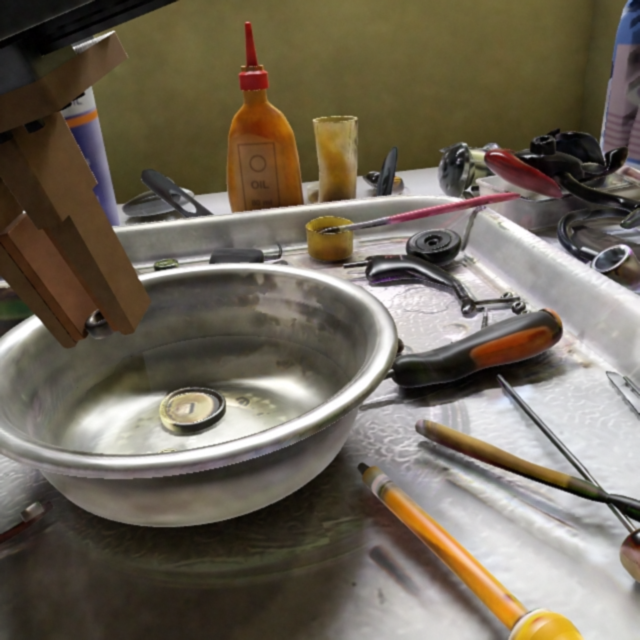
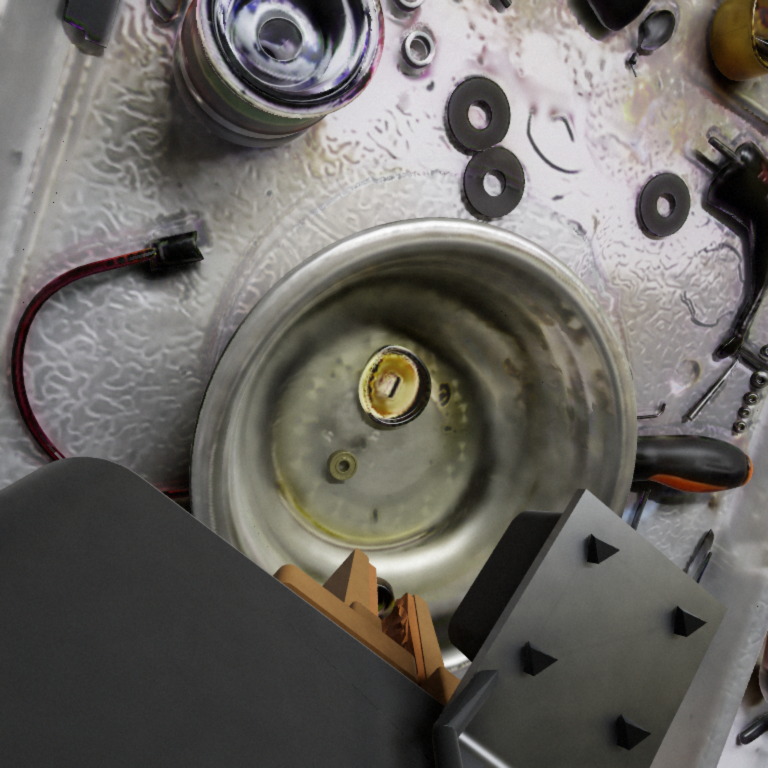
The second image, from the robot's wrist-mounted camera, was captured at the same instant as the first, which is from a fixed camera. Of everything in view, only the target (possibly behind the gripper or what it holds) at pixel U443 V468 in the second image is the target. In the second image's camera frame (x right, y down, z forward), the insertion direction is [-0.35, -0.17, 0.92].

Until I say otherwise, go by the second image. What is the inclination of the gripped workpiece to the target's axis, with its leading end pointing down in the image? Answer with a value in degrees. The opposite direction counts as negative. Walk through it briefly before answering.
Leading end at (373, 594)
10 mm back along its center line: (373, 615)
If it were straight, that would be at (387, 613)
The difference has a component of 0.3 px down in the image
At about 3.85 px/mm, that's 0.3 / 3.85 = 0.1 mm
Its back end leans asin(0.1 / 10) = 1° that way, so its leading end points up in the image
So: -1

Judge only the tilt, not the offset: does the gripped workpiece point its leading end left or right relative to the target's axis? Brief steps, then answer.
Leading end at (373, 594)
10 mm back along its center line: (373, 615)
If it were straight, that would be at (387, 613)
The difference has a component of 13.5 px left
At about 4.0 px/mm, that's 13.5 / 4.0 = 3.4 mm
Its back end leans asin(3.4 / 10) = 20° that way, so its leading end points right
So: right

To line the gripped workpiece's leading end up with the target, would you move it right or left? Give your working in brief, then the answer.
Leading end at (373, 594), target at (443, 468)
Gap along the axis ≈ 21.2 mm
Pushed straight in, it lands at (348, 559)
Its miss has a component of 95.1 px left
Scale that way ≈ 3.27 px/mm
Offset = 95.1 / 3.27 = 29.1 mm
So: right

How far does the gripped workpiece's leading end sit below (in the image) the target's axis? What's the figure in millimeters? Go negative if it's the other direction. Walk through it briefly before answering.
Leading end at (373, 594), target at (443, 468)
Gap along the axis ≈ 21.2 mm
Pushed straight in, it lands at (348, 559)
Its miss has a component of 78.0 px down in the image
Scale that way ≈ 3.3 px/mm
Offset = 78.0 / 3.3 = 23.6 mm
So: 23.6
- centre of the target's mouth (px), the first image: (189, 334)
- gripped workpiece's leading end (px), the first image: (108, 327)
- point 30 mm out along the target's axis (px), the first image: (175, 252)
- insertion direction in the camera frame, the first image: [0.06, 0.90, 0.44]
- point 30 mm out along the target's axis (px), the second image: (494, 503)
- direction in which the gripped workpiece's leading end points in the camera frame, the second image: [-0.01, -0.19, 0.98]
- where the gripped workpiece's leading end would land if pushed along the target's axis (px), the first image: (124, 391)

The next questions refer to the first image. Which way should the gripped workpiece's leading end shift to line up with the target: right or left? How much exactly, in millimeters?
right, 23.3 mm

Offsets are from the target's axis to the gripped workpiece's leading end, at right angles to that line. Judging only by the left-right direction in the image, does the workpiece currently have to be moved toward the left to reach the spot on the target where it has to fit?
No
